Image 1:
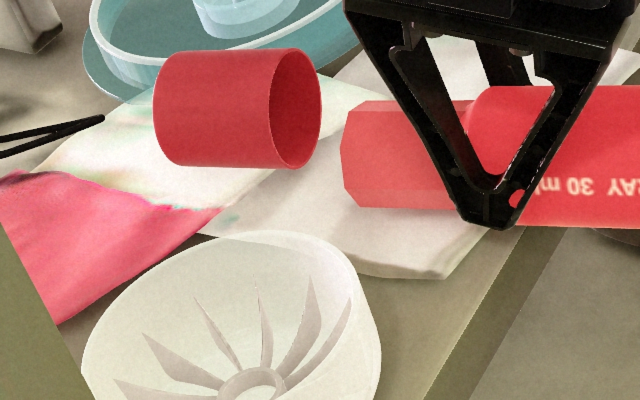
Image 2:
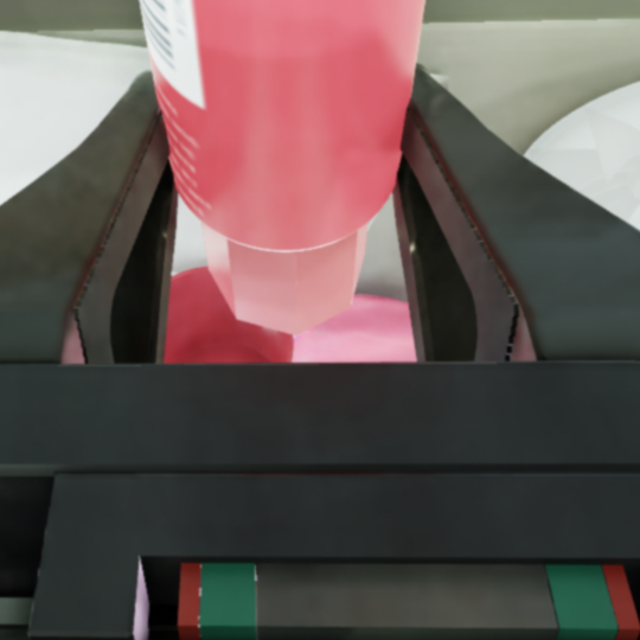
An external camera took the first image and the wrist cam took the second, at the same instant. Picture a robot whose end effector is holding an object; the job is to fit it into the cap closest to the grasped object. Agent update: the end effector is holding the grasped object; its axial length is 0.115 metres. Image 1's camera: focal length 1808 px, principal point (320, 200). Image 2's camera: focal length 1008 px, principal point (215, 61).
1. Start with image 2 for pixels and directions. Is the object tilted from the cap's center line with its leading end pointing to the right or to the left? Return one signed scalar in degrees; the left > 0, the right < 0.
1

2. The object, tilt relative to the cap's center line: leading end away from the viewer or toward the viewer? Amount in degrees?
0°

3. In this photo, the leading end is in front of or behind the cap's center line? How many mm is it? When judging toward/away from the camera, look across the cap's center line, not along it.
2.1 mm behind

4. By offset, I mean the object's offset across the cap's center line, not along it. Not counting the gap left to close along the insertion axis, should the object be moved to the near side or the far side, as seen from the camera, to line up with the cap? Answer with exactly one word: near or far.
near
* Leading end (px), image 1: (362, 153)
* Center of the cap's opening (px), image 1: (295, 108)
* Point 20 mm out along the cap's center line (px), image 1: (361, 108)
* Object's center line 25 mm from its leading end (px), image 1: (449, 154)
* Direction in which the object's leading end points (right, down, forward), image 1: [-0.89, -0.02, 0.45]
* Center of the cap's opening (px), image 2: (209, 342)
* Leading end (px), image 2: (286, 261)
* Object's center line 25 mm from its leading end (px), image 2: (285, 189)
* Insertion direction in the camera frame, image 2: [0.08, 0.63, 0.77]
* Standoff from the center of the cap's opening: 25.8 mm
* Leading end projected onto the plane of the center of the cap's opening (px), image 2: (289, 322)
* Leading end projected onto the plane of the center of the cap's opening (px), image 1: (276, 152)
